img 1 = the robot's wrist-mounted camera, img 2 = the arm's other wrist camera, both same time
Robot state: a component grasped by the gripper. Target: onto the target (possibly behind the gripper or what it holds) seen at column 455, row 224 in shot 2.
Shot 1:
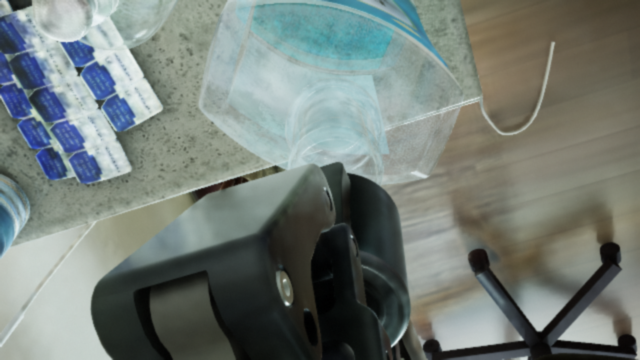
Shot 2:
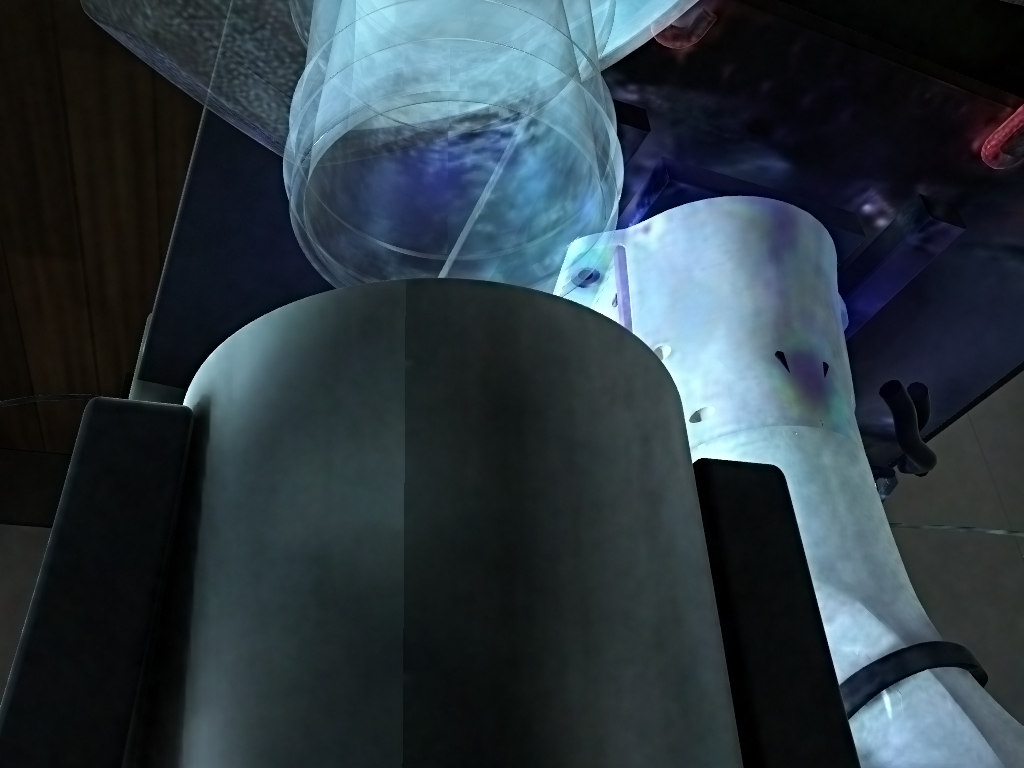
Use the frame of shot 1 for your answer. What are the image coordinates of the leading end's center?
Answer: [337, 227]
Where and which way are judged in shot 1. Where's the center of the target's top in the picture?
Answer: [336, 178]
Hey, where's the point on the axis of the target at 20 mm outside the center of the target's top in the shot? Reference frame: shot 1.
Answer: [337, 208]
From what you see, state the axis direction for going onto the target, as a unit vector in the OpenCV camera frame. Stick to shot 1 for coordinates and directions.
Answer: [0.00, -0.51, 0.86]
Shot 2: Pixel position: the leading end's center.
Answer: [437, 441]
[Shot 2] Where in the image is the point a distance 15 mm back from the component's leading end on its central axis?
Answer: [439, 598]
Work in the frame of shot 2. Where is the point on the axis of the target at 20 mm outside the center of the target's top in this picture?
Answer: [456, 373]
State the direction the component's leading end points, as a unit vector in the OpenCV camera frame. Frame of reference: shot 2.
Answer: [-0.05, -0.79, 0.62]
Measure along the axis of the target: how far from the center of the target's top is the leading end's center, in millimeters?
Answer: 28.5 mm
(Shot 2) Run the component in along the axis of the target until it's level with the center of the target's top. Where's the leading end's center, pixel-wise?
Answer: [439, 215]
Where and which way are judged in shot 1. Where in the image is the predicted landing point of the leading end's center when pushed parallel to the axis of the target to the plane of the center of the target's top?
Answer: [335, 183]
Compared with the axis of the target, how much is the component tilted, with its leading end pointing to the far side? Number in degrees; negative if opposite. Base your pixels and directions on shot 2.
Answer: 1
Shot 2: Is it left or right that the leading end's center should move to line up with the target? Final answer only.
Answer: Right
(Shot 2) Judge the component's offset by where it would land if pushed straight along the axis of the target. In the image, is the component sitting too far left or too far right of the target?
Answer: Left
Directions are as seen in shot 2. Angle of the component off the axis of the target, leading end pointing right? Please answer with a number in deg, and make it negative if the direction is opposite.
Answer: -1
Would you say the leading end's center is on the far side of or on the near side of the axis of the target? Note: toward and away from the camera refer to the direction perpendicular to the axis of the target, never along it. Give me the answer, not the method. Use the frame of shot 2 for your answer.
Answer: Near side
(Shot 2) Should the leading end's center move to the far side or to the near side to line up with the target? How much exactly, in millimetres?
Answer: Far side, 1.2 mm
